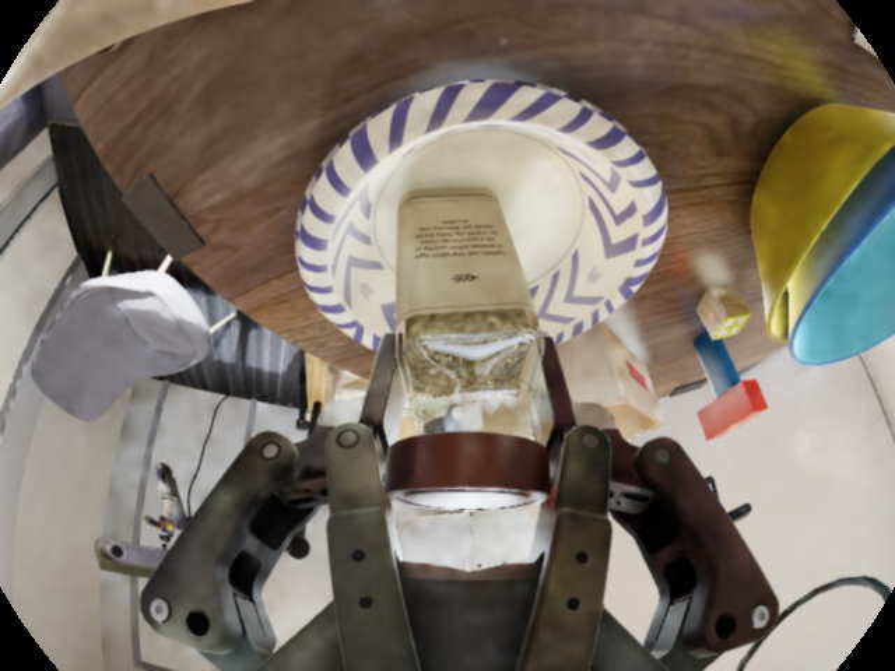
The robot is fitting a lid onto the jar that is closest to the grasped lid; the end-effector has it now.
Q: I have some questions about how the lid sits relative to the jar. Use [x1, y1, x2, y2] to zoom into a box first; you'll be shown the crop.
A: [270, 340, 560, 630]
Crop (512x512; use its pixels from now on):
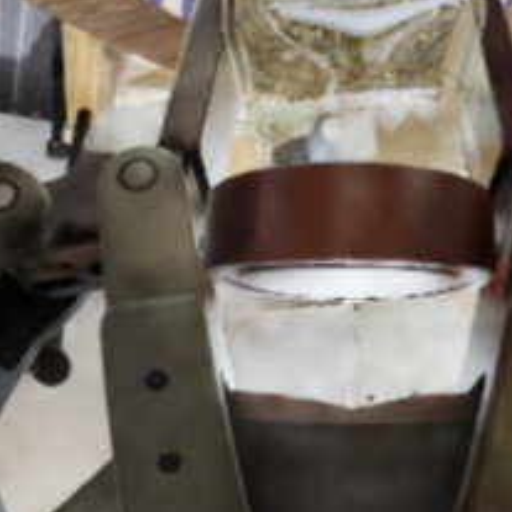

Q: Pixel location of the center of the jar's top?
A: [370, 192]

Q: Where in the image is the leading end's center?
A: [349, 206]

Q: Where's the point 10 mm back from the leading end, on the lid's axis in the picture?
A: [348, 270]

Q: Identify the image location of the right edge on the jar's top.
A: [482, 175]

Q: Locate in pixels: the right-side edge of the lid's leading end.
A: [492, 202]

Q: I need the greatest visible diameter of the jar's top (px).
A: 229

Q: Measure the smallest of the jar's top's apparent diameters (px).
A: 63

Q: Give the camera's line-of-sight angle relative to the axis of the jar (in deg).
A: 74

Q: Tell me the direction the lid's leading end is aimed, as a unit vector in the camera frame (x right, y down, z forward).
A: [0.04, -0.82, 0.57]

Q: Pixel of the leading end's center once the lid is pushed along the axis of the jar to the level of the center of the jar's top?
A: [347, 183]

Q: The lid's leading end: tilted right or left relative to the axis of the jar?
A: Right

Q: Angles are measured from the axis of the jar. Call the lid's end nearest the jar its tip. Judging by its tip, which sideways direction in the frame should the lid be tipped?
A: Left

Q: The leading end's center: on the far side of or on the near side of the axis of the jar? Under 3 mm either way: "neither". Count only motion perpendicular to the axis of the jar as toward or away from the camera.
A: Near side

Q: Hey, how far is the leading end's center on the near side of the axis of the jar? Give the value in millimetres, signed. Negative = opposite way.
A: 6.2

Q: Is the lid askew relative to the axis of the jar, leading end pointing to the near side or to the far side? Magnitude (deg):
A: 1° to the far side
